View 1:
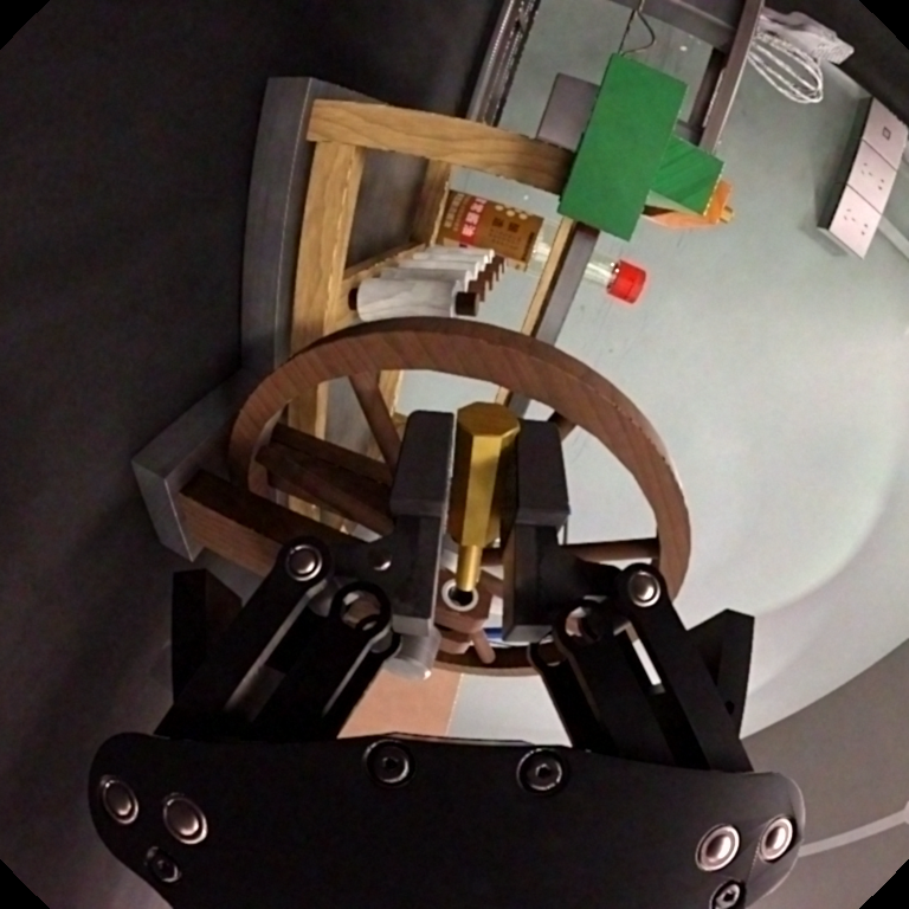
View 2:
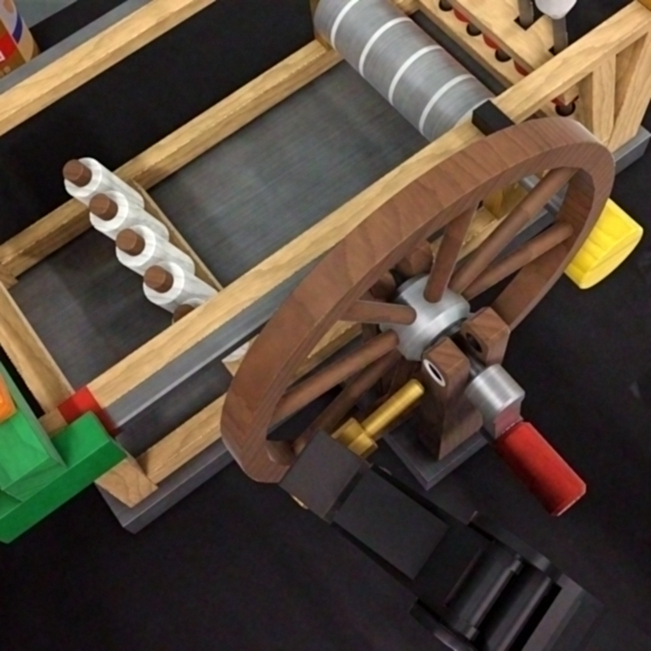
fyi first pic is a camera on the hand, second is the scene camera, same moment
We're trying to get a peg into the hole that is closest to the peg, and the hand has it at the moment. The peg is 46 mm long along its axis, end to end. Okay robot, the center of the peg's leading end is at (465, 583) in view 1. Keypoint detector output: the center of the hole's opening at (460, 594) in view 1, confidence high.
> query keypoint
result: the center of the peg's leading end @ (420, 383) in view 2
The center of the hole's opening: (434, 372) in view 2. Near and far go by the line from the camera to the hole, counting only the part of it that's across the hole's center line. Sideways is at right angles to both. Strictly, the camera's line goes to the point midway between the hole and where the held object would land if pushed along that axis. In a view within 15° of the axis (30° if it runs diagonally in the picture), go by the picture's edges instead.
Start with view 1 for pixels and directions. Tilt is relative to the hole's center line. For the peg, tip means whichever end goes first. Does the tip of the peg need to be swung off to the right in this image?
No.
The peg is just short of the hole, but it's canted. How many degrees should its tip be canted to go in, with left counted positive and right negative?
+9°
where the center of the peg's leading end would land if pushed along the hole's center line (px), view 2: (434, 372)
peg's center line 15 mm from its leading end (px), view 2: (379, 420)
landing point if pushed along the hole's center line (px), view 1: (459, 594)
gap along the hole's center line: 5.1 mm
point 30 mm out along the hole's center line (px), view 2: (348, 439)
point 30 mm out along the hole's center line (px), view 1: (497, 514)
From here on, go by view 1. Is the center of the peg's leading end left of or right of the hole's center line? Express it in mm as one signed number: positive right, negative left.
0.0
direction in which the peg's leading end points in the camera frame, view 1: [-0.06, 0.78, 0.62]
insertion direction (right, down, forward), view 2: [0.79, -0.59, 0.15]
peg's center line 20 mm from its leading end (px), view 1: (473, 527)
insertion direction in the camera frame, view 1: [-0.23, 0.75, 0.62]
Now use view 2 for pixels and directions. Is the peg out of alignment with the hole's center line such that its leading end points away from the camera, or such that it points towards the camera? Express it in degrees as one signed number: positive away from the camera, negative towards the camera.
-9
